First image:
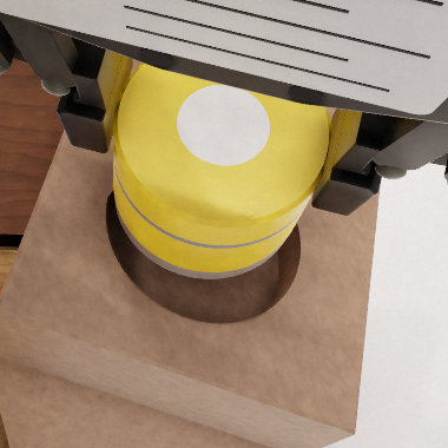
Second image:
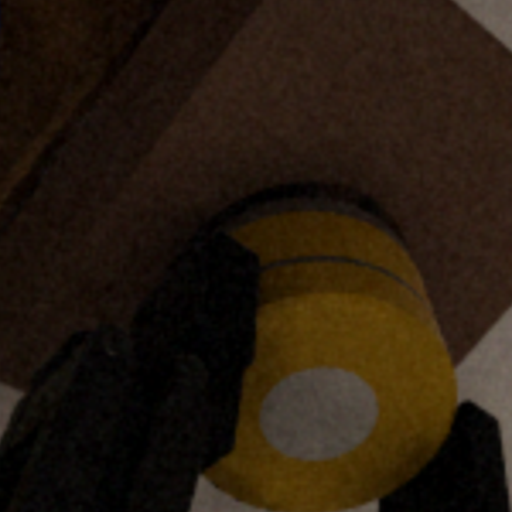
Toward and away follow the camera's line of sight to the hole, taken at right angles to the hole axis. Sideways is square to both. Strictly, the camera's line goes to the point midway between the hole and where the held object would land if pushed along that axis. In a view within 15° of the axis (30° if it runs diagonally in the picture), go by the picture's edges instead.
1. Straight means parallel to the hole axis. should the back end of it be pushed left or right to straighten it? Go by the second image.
right
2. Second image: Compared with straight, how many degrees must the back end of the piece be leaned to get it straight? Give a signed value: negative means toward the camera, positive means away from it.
+8°
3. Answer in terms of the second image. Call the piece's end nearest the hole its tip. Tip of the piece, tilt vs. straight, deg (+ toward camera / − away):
-8°
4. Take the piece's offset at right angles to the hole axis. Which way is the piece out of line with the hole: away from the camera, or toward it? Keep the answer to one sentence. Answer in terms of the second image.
It is out of line toward the camera.
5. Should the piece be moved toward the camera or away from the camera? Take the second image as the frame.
away from the camera
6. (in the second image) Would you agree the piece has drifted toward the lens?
Yes
